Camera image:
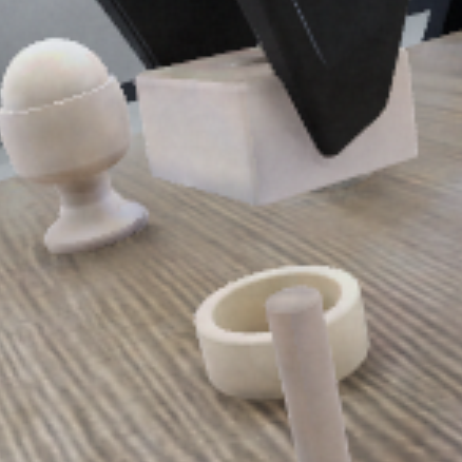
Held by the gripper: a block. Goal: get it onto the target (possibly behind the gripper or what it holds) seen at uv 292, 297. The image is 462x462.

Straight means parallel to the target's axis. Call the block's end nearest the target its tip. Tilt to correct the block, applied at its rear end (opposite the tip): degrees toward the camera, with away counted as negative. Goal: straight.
3°

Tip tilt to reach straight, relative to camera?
3° away from the camera.

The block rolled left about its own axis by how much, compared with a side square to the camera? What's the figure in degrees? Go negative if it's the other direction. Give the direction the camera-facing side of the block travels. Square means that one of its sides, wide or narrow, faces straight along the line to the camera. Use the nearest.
-35

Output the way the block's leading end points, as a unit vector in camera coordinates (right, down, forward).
[0.18, 0.92, 0.35]

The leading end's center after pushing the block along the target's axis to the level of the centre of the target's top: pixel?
[307, 292]

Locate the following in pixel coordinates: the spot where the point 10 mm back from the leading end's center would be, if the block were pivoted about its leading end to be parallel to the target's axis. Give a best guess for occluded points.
[264, 99]

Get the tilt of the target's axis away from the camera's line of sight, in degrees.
66

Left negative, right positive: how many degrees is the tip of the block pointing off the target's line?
-5°

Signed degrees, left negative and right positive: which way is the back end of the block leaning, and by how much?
+5°

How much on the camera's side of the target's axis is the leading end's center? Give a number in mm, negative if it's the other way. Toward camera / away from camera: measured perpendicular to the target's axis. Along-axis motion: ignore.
-0.7

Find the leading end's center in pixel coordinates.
[279, 165]

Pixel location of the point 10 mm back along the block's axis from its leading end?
[270, 98]

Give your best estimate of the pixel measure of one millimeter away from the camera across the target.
2.7
